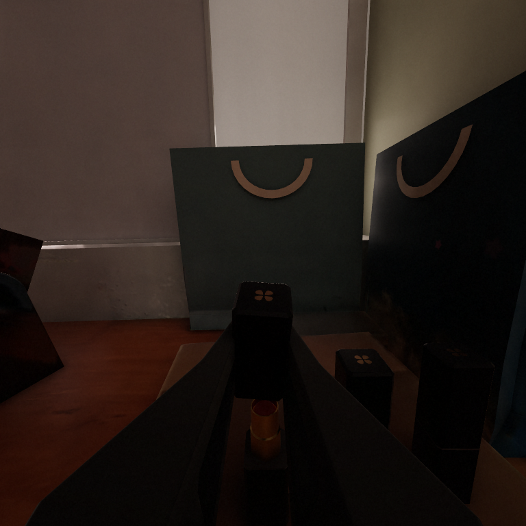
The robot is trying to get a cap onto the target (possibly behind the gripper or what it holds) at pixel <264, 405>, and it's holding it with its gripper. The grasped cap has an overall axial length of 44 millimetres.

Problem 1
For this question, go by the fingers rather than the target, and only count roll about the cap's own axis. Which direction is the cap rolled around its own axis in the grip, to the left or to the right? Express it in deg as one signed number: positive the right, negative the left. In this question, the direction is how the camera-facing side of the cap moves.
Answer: -2
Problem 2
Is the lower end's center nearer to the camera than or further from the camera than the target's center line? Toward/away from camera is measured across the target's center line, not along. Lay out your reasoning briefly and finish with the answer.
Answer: Lower end at (259, 377), target at (264, 405)
Gap along the axis ≈ 17.3 mm
Pushed straight on, it lands at (260, 410)
Its miss has a component of 5.2 px nearer to the camera
Scale that way ≈ 1.68 px/mm
Offset = 5.2 / 1.68 = 3.1 mm
Final answer: Nearer
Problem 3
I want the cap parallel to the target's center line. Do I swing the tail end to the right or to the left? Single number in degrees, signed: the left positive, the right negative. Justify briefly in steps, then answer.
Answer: Lower end at (259, 377)
30 mm back along its center line: (262, 325)
If it were straight, that would be at (257, 314)
The difference has a component of 4.9 px to the right
At about 2.46 px/mm, that's 4.9 / 2.46 = 2.0 mm
Its tail end leans asin(2.0 / 30) = 4° that way, so its lower end points to the left
Final answer: 4
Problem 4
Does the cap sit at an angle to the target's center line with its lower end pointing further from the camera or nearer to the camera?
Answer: Further
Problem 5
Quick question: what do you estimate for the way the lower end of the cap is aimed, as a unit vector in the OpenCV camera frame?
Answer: [-0.05, 0.89, 0.44]
